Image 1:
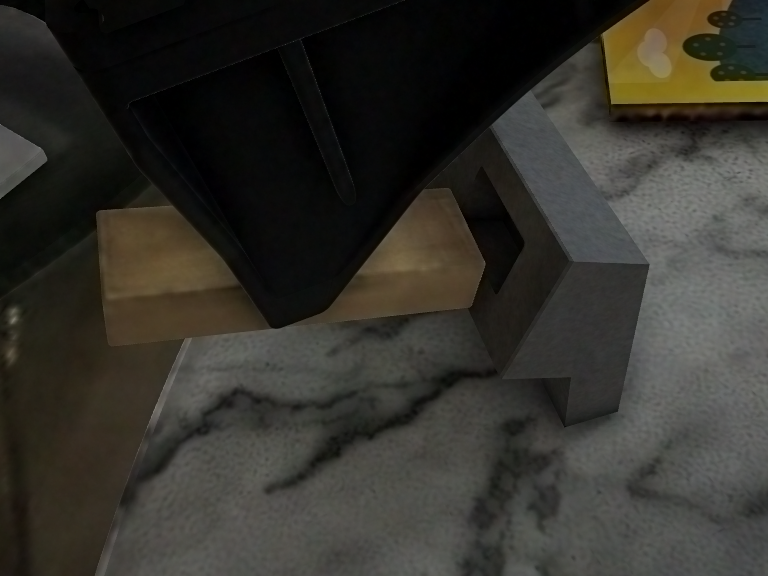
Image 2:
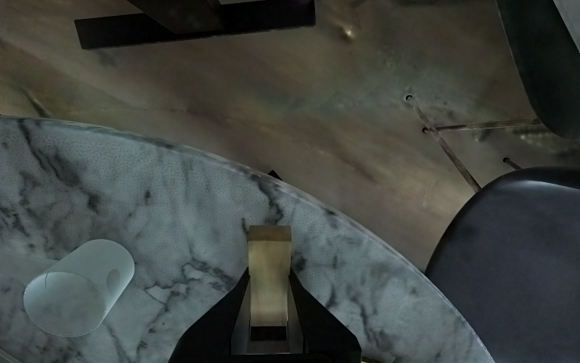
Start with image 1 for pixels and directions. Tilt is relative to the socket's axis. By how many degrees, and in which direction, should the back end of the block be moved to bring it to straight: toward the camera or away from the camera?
7°, toward the camera
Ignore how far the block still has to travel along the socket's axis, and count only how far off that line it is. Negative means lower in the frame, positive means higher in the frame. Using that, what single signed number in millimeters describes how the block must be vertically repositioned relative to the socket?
+4.1 mm
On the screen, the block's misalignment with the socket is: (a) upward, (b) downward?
(b) downward
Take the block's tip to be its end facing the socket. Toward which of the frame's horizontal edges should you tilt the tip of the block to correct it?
Toward the bottom edge
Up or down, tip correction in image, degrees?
Down 7°
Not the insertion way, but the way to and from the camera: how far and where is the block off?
4.2 mm too far from the camera
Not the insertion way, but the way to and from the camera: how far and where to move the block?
4.2 mm closer to the camera
